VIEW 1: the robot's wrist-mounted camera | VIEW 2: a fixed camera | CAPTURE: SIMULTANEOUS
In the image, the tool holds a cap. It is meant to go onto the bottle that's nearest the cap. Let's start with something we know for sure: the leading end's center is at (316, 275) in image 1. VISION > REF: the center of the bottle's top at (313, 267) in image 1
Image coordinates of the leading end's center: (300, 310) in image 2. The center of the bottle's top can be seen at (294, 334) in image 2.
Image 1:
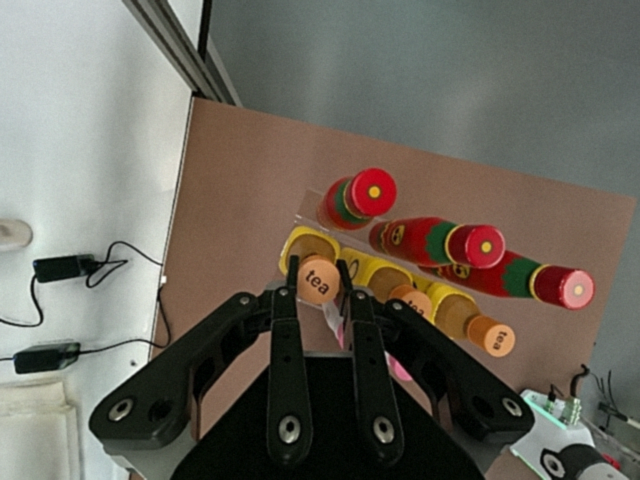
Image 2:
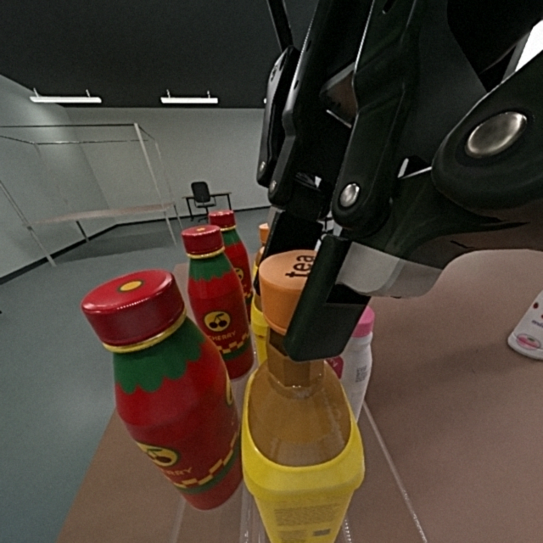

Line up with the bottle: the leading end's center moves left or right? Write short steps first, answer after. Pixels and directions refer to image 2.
Leading end at (300, 310), bottle at (294, 334)
Gap along the axis ≈ 10.3 mm
Pushed straight on, it lands at (300, 328)
Its miss has a component of 6.2 px right
Scale that way ≈ 2.34 px/mm
Offset = 6.2 / 2.34 = 2.6 mm
Answer: Left
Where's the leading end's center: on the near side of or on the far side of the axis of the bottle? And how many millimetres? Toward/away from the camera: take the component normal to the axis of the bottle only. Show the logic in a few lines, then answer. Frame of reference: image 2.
Leading end at (300, 310), bottle at (294, 334)
Gap along the axis ≈ 10.3 mm
Pushed straight on, it lands at (300, 328)
Its miss has a component of 5.9 px to the far side
Scale that way ≈ 1.73 px/mm
Offset = 5.9 / 1.73 = 3.4 mm
Answer: 3.4 mm to the far side
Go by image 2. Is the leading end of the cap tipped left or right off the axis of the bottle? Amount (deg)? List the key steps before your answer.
Leading end at (300, 310)
20 mm back along its center line: (300, 267)
If it were straight, that would be at (300, 266)
The difference has a component of 0.2 px left
At about 2.78 px/mm, that's 0.2 / 2.78 = 0.1 mm
Its rear end leans asin(0.1 / 20) = 0° that way
Answer: 0°
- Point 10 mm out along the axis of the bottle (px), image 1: (314, 269)
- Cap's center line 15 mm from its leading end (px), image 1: (317, 279)
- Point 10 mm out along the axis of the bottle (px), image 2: (294, 316)
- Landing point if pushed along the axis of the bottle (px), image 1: (315, 272)
